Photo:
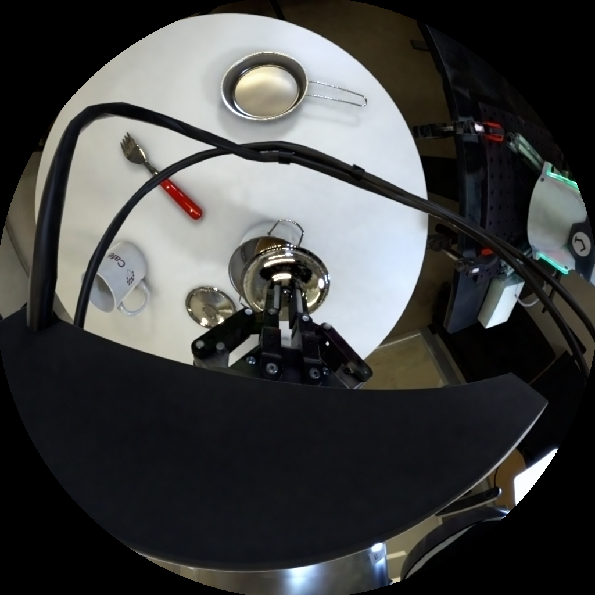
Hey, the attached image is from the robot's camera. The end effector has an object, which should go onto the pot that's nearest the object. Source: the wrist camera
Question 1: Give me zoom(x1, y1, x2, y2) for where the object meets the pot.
zoom(160, 180, 370, 390)
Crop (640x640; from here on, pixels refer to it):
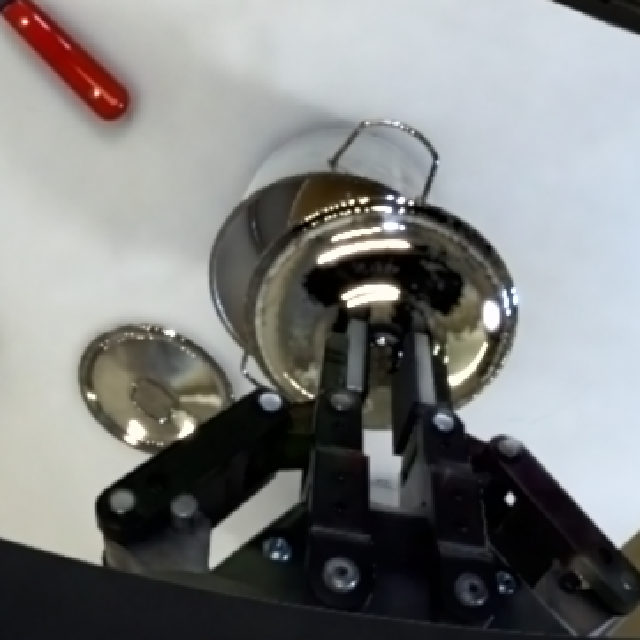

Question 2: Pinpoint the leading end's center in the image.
[380, 326]

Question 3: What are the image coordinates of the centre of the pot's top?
[328, 288]

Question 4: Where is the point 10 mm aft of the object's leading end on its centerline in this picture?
[380, 342]

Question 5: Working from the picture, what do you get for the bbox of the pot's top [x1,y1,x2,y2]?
[207, 171, 451, 384]

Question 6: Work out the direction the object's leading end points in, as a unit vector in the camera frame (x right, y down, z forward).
[-0.05, -0.58, 0.81]

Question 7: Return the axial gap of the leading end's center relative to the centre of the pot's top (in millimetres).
28.7

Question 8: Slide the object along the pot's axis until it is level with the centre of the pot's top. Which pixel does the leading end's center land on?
[381, 285]

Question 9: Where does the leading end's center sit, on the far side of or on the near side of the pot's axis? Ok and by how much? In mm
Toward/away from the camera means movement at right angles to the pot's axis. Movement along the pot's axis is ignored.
3.2 mm to the near side

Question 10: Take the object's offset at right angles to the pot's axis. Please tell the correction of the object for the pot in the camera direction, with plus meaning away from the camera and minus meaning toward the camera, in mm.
+3.2 mm
